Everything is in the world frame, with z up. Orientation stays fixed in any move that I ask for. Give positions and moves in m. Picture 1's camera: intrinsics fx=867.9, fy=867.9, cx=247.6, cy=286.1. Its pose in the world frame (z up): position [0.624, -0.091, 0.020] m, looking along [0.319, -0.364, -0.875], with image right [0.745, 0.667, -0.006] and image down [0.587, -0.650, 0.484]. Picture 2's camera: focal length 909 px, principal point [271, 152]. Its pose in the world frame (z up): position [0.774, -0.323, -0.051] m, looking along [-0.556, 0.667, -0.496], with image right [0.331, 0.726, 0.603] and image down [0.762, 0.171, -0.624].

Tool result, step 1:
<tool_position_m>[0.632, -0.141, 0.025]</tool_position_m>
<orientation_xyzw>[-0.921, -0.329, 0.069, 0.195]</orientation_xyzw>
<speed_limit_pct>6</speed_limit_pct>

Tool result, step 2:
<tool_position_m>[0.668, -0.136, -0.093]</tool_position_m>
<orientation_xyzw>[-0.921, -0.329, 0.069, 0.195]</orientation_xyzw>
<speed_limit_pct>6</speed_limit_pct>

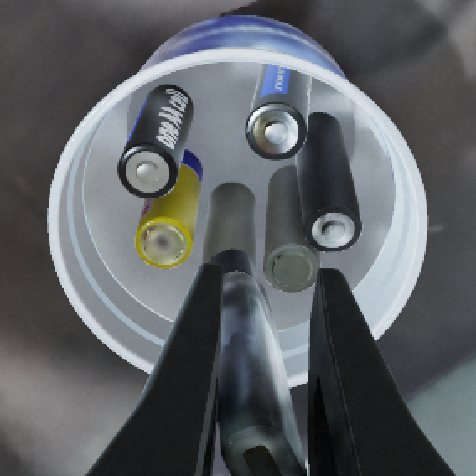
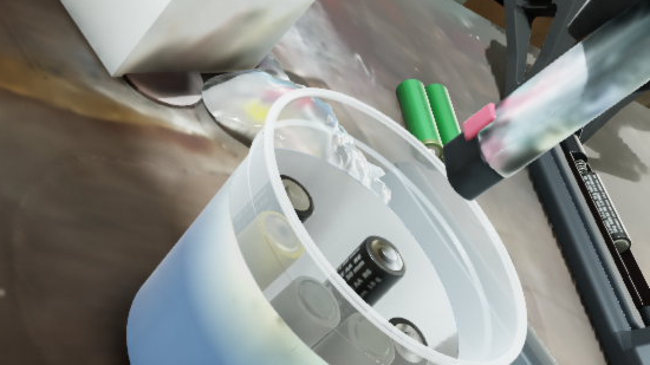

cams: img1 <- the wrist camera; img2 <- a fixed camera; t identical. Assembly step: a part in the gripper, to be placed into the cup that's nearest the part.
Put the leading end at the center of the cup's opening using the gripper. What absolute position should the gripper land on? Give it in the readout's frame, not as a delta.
[0.667, -0.135, -0.111]

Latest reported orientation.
[-0.921, -0.329, 0.069, 0.195]
